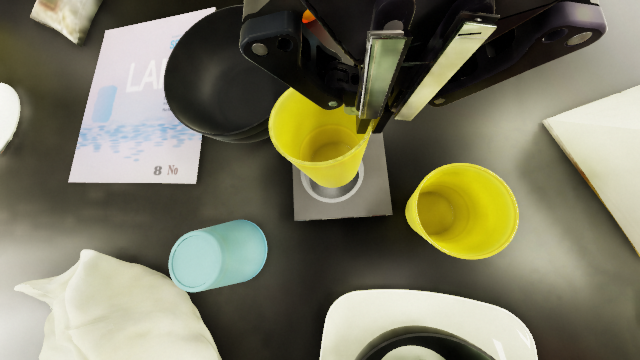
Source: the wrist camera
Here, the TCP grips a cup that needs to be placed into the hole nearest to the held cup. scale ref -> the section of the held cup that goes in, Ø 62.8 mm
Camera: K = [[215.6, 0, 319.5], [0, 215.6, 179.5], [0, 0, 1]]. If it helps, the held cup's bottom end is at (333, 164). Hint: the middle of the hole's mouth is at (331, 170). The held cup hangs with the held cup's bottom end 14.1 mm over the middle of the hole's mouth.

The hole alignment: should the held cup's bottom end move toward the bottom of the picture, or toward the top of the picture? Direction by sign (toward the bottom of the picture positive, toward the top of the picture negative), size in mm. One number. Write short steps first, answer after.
Lower end at (333, 164), hole at (331, 170)
Gap along the axis ≈ 14.1 mm
Pushed straight in, it lands at (334, 167)
Its miss has a component of 3.4 px toward the top of the picture
Scale that way ≈ 0.85 px/mm
Offset = 3.4 / 0.85 = 4.0 mm
Answer: 4.0

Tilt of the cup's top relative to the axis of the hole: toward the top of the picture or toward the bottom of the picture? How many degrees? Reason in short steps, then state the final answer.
Lower end at (333, 164)
50 mm back along its center line: (326, 139)
If it were straight, that would be at (328, 148)
The difference has a component of 9.3 px toward the top of the picture
At about 1.11 px/mm, that's 9.3 / 1.11 = 8.4 mm
Its top leans asin(8.4 / 50) = 10° that way, so its lower end points toward the bottom of the picture
Answer: 10° up

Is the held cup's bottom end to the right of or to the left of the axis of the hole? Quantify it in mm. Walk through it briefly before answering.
Lower end at (333, 164), hole at (331, 170)
Gap along the axis ≈ 14.1 mm
Pushed straight in, it lands at (334, 167)
Its miss has a component of 2.8 px to the right
Scale that way ≈ 0.88 px/mm
Offset = 2.8 / 0.88 = 3.2 mm
Answer: 3.2 mm right

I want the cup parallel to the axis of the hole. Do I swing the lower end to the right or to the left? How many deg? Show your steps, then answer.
Lower end at (333, 164)
50 mm back along its center line: (326, 139)
If it were straight, that would be at (328, 148)
The difference has a component of 2.0 px to the left
At about 1.16 px/mm, that's 2.0 / 1.16 = 1.7 mm
Its top leans asin(1.7 / 50) = 2° that way, so its lower end points to the right
Answer: 2° left
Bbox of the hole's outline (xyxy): [304, 144, 359, 198]
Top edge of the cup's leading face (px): (333, 141)
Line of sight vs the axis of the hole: 14°
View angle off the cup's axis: 26°
